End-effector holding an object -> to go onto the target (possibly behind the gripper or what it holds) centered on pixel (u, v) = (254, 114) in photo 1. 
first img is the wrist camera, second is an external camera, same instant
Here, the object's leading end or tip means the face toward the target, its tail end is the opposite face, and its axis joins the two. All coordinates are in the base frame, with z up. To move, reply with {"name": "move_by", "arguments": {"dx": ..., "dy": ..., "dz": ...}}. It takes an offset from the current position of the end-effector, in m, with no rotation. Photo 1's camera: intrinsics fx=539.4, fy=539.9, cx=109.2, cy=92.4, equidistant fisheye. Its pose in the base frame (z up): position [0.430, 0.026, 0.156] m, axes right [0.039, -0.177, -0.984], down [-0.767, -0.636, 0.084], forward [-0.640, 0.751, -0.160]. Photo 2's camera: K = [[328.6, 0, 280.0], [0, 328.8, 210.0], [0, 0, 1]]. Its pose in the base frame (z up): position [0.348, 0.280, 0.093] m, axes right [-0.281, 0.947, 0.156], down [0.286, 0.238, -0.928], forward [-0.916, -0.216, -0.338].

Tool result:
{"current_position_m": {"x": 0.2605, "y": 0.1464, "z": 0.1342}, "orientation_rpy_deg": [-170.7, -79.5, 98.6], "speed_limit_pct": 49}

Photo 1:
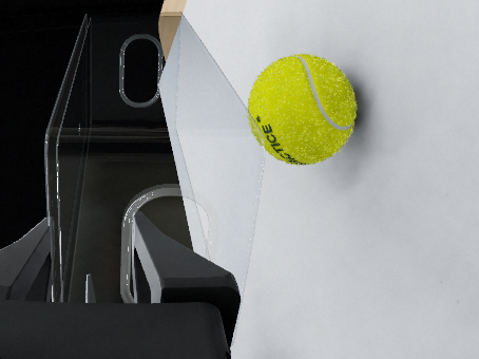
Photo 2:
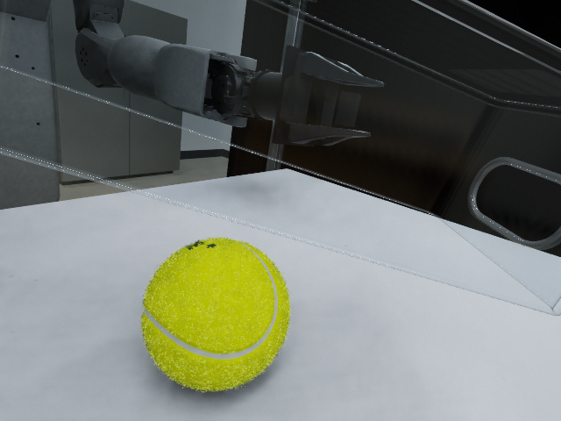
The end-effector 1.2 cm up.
{"name": "move_by", "arguments": {"dx": 0.0000, "dy": 0.0000, "dz": 0.0120}}
